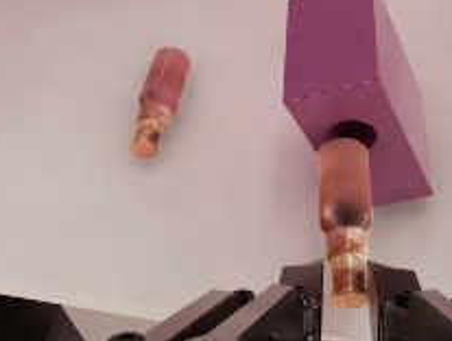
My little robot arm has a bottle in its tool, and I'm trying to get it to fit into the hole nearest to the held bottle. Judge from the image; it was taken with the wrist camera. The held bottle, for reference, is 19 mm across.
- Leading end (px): [342, 150]
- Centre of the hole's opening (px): [351, 137]
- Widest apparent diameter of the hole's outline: 52 px
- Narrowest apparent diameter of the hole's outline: 32 px
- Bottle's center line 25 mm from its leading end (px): [345, 208]
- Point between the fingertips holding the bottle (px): [345, 266]
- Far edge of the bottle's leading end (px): [343, 164]
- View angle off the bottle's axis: 55°
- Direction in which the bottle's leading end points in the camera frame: [-0.03, -0.77, 0.64]
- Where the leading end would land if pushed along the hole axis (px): [342, 139]

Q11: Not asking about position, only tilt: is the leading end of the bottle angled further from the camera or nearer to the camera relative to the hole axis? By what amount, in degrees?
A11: 1° nearer

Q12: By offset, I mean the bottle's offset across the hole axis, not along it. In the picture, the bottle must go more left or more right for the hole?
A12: More right

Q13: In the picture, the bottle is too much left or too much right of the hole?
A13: Too much left

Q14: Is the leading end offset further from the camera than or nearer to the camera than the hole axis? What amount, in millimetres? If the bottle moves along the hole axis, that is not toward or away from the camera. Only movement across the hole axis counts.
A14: 1.7 mm further
